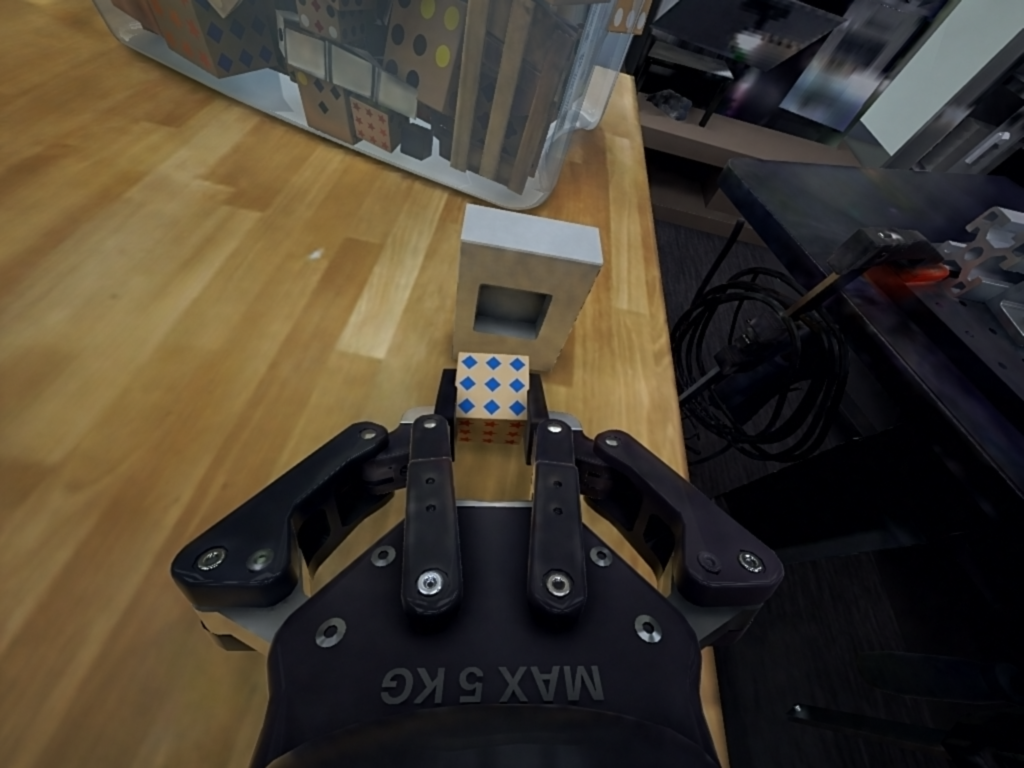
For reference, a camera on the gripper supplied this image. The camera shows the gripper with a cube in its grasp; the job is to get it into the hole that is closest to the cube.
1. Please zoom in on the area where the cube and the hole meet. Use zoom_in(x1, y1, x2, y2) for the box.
zoom_in(400, 230, 620, 450)
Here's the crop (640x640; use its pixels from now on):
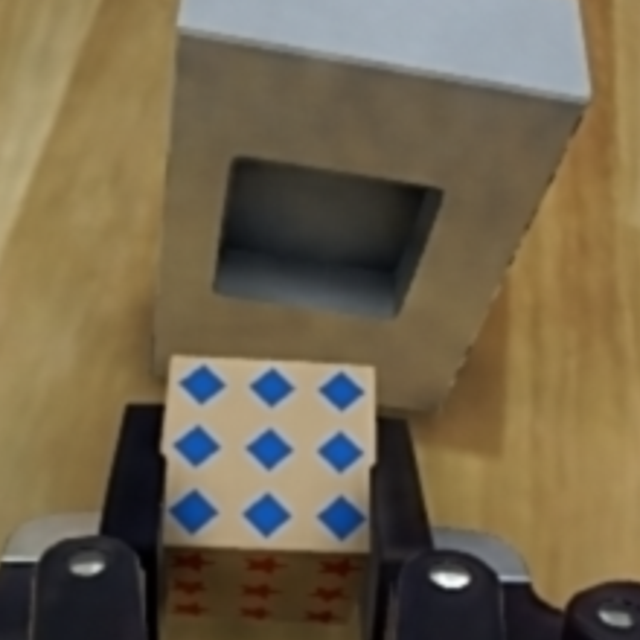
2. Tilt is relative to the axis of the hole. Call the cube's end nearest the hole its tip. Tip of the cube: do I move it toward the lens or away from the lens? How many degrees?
Away from the lens, 5°
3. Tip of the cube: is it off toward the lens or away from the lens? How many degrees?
Toward the lens, 5°
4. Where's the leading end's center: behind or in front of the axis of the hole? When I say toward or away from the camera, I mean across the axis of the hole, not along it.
Behind
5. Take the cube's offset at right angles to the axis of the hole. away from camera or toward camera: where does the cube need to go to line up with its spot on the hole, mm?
toward camera, 6.1 mm
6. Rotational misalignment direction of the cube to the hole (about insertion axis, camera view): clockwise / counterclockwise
counterclockwise
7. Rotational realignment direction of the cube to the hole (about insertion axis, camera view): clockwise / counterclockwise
clockwise
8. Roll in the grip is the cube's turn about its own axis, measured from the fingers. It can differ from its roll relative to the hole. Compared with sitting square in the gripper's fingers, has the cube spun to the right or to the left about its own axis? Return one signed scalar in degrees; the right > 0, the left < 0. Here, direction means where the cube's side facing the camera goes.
1
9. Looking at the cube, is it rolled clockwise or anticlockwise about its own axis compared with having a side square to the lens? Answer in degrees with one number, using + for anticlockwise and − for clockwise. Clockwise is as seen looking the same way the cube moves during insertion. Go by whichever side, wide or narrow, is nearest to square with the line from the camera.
0
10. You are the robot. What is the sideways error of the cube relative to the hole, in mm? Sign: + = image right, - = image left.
-6.7 mm
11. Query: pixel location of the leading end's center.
[270, 405]
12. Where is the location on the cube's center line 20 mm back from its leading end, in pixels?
[262, 522]
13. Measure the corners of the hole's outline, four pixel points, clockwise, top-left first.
[231, 154], [447, 188], [397, 321], [211, 294]
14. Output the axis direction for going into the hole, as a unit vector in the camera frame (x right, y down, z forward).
[0.03, -0.84, 0.53]
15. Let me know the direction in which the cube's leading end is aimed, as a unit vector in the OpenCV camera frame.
[0.04, -0.89, 0.46]
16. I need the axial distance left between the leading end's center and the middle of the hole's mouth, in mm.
28.9
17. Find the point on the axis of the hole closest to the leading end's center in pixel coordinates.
[315, 385]
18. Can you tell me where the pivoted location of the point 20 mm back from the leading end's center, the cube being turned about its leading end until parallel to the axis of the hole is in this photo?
[262, 517]
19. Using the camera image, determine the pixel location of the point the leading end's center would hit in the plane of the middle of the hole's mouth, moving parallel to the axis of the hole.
[280, 267]
